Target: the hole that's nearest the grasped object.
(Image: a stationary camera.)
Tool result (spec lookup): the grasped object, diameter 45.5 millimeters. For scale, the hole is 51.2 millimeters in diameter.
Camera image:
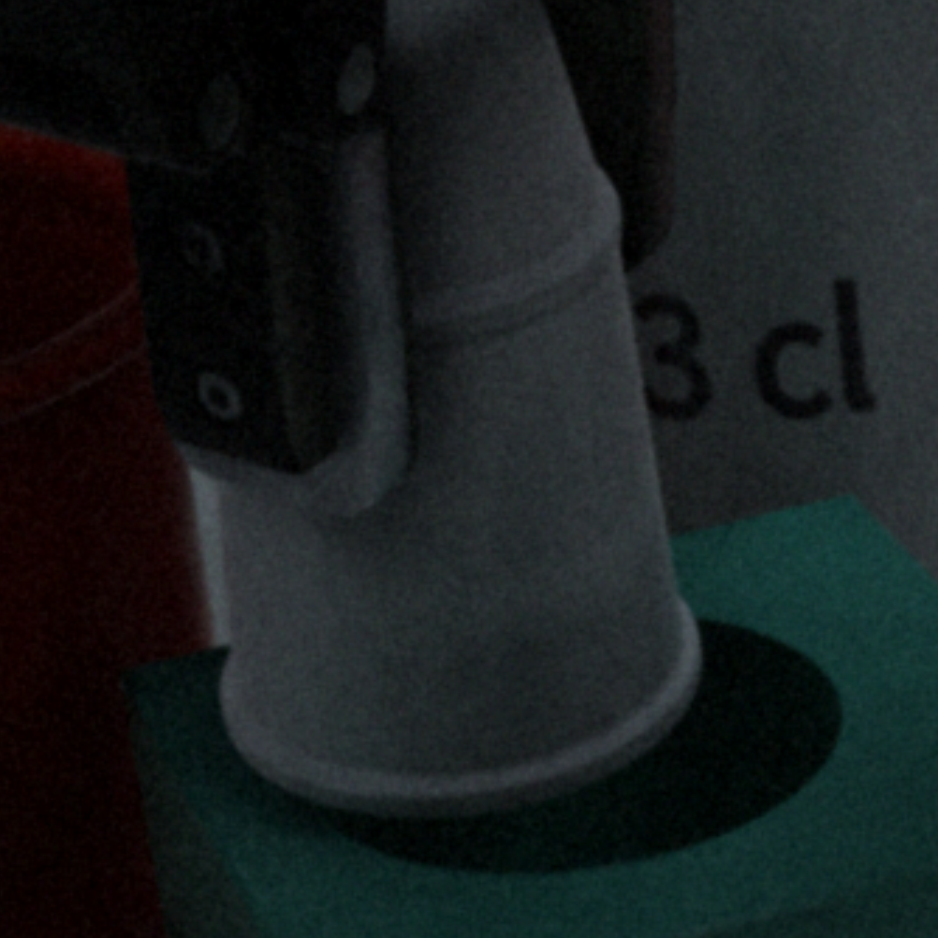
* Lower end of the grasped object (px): [463, 683]
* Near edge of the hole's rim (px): [593, 868]
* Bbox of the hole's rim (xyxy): [302, 613, 840, 874]
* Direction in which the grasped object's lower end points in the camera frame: [0.06, 0.84, 0.54]
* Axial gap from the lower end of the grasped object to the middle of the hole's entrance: 4.3 mm
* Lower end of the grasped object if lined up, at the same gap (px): [567, 696]

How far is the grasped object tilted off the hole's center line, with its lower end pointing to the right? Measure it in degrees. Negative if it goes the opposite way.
-1

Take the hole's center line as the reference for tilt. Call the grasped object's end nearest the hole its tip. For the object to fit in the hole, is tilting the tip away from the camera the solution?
No

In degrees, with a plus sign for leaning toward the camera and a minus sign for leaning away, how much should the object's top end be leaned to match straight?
-6°

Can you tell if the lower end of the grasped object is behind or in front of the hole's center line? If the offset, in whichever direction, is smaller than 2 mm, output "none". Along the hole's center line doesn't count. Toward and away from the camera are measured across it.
Behind
